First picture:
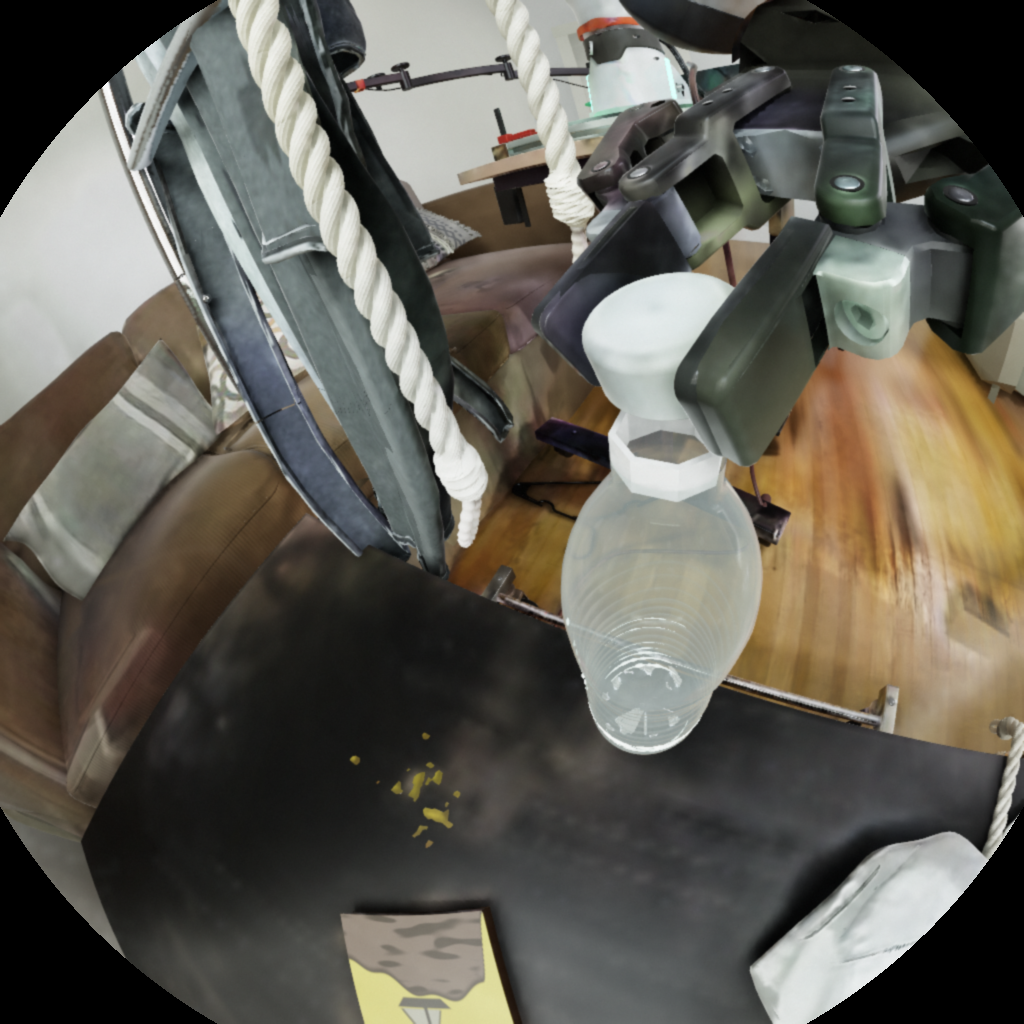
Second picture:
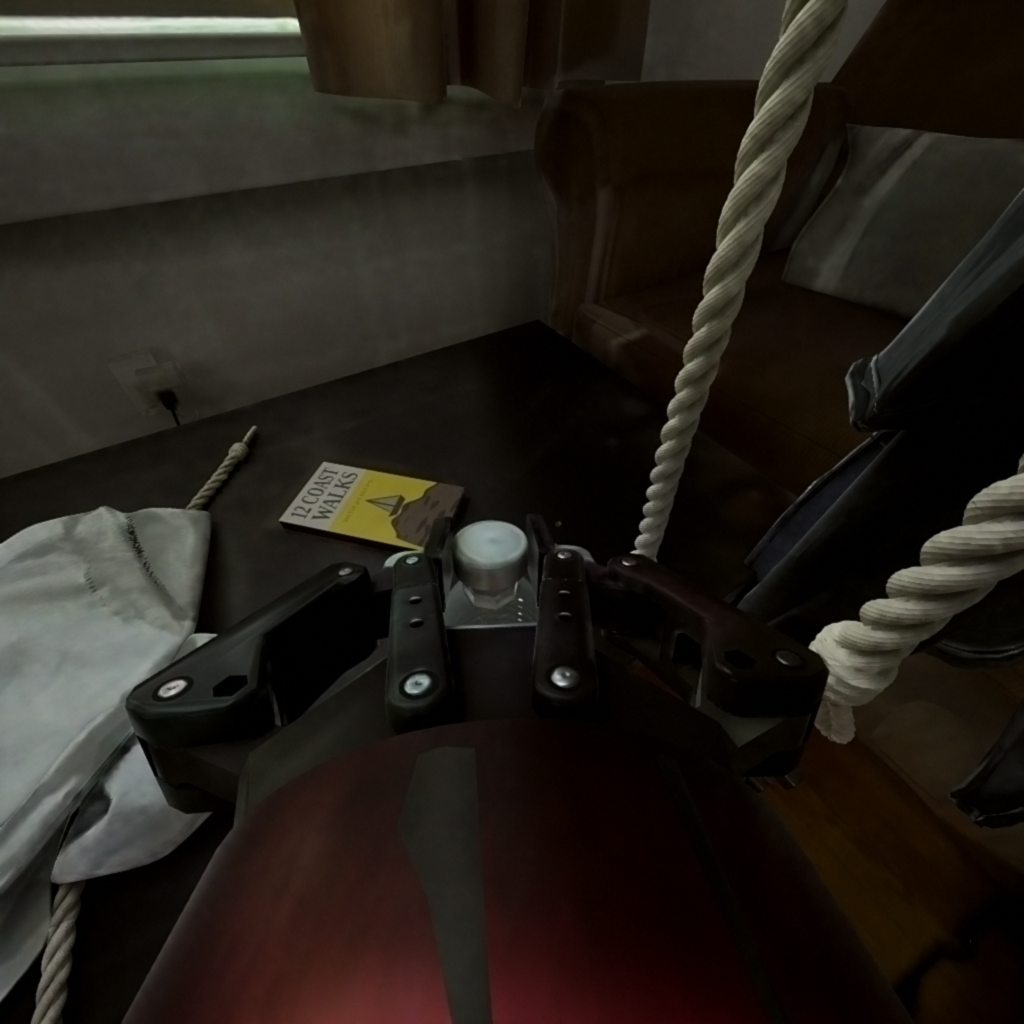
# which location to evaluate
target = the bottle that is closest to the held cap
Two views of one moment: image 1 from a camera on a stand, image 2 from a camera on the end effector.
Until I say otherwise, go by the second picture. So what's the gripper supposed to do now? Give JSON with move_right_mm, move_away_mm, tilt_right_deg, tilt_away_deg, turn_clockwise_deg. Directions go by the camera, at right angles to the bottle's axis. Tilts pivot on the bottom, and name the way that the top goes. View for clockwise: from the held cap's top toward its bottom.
{"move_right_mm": -0.3, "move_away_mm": 3.2, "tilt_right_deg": -1, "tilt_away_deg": -16, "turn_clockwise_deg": 0}
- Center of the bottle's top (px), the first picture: [668, 428]
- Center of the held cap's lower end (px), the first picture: [676, 363]
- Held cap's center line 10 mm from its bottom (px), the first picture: [663, 319]
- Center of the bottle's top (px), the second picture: [490, 575]
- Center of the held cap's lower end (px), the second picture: [490, 564]
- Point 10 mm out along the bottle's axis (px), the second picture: [489, 562]
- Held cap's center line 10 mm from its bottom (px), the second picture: [489, 544]
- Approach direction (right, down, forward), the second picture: [-0.01, 0.65, 0.76]
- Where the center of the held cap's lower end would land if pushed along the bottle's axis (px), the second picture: [491, 581]
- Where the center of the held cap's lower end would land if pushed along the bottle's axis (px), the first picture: [677, 421]
